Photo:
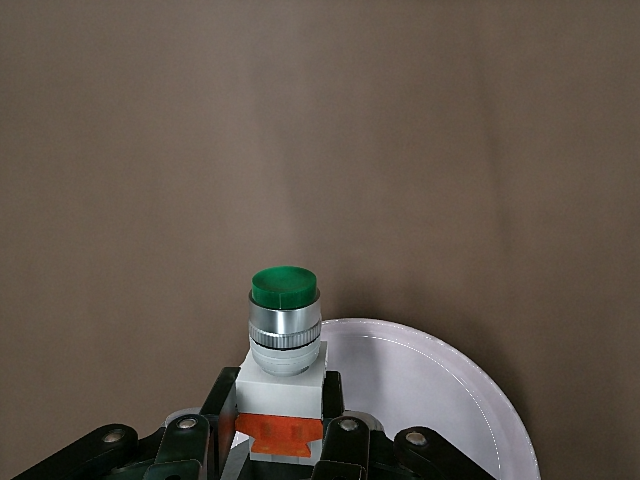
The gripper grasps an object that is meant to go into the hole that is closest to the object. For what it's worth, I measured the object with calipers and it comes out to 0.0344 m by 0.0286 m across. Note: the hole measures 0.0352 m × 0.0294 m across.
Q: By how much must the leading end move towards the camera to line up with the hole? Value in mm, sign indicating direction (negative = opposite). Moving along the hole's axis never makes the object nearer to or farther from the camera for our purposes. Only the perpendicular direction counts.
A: -15

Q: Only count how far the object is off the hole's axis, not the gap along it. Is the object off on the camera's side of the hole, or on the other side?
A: the camera's side

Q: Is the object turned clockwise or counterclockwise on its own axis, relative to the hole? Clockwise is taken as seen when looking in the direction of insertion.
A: Clockwise

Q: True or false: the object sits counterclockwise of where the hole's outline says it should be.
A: False.

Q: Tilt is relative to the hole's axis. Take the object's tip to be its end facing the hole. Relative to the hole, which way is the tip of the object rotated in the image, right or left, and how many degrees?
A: Left, 6 degrees

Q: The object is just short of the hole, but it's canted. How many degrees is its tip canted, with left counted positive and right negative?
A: +6°

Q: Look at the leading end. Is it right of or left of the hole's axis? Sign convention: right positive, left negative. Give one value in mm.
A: 4

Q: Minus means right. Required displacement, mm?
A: 4 mm

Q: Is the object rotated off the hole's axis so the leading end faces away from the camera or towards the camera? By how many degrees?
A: Away, 21°

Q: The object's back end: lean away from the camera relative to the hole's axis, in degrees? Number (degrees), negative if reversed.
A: -21

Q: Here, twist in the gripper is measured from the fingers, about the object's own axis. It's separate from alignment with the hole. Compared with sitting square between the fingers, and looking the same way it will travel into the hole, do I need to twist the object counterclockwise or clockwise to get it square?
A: counterclockwise

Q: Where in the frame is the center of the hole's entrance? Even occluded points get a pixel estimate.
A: (278, 463)

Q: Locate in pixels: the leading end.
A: (287, 453)

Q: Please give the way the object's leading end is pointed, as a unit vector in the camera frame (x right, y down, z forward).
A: [-0.01, 0.94, 0.33]

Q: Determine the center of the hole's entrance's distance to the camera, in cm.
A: 20.7 cm

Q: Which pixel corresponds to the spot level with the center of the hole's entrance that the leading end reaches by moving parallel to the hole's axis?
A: (291, 478)
